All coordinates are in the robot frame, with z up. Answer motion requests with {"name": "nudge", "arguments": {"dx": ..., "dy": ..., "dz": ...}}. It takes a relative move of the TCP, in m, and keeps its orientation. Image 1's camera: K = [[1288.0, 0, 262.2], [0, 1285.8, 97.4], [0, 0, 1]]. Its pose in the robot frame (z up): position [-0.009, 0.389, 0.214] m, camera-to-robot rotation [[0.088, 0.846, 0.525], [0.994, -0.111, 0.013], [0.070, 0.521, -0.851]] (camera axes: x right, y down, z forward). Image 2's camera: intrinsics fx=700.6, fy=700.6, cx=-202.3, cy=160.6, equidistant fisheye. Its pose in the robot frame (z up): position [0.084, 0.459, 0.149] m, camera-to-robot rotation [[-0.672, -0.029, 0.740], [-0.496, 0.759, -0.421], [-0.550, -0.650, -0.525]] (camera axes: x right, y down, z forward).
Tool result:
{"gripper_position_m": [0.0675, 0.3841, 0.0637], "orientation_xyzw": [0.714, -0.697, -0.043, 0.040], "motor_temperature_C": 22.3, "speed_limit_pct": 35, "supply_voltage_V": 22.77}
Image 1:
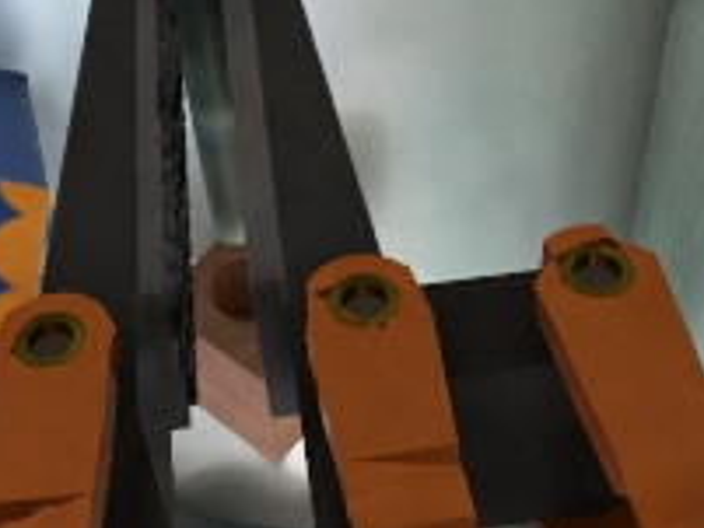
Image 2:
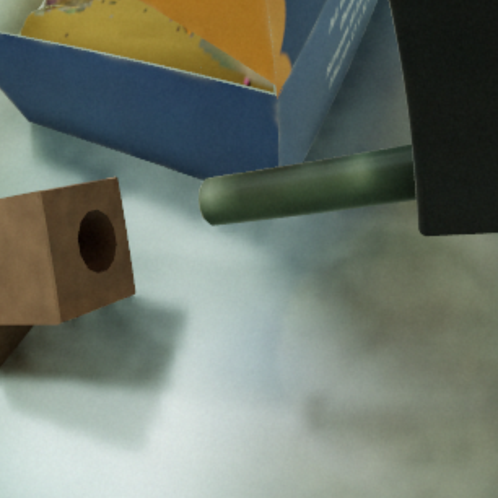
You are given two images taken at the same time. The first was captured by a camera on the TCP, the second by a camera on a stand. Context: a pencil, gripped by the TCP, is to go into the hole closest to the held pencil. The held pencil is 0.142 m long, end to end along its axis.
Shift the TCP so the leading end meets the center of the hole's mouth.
{"name": "nudge", "arguments": {"dx": 0.0260, "dy": -0.0004, "dz": -0.0160}}

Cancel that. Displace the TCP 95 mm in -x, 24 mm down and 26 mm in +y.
{"name": "nudge", "arguments": {"dx": -0.0950, "dy": 0.0260, "dz": -0.0240}}
